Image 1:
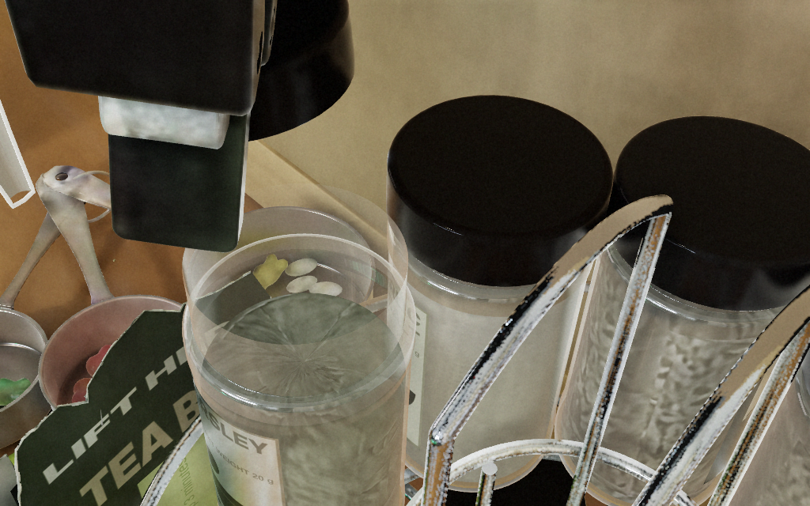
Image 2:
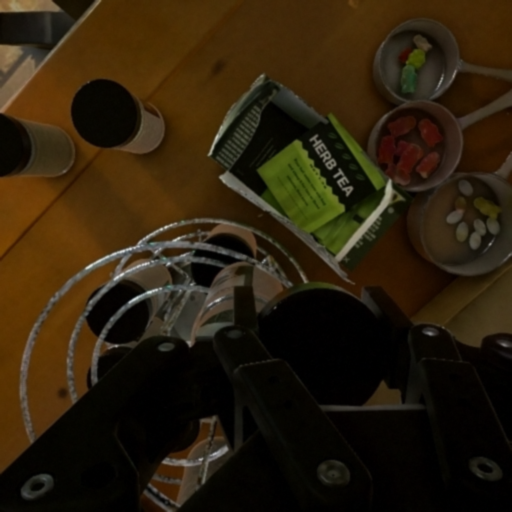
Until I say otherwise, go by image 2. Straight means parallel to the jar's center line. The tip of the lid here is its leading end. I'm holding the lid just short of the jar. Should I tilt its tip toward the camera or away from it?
Toward the camera.

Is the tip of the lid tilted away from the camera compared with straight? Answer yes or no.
yes

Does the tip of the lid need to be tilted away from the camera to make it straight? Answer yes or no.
no

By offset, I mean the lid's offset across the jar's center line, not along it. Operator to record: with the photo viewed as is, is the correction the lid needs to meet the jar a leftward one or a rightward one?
Leftward

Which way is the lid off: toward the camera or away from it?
Toward the camera, 10.8 mm.

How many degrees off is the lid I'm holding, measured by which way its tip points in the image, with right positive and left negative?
-3°

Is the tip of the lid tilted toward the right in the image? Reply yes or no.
no
